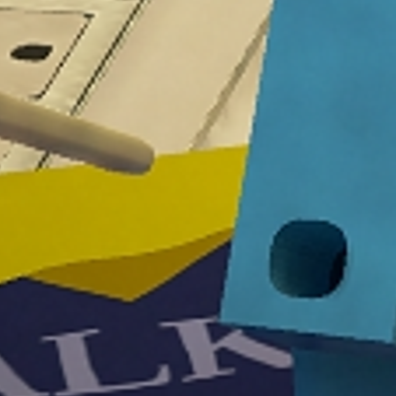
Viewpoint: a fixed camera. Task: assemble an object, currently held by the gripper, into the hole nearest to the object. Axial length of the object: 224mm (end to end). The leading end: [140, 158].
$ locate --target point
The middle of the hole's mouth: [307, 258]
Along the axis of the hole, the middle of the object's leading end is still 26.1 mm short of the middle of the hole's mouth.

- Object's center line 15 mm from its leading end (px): [64, 135]
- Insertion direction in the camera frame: [0.44, 0.21, 0.87]
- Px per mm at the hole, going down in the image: 10.1
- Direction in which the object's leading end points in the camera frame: [0.46, 0.18, 0.87]
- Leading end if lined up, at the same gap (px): [185, 214]
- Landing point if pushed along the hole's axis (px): [264, 205]

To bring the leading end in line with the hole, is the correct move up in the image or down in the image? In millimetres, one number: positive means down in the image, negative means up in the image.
3.5

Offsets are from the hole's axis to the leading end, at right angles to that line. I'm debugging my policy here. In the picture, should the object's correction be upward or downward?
Downward

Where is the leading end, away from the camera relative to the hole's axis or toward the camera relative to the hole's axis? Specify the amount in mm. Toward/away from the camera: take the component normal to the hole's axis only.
Away, 6.8 mm

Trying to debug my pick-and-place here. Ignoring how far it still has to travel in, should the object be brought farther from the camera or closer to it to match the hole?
Closer

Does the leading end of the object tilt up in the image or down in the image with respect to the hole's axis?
Up
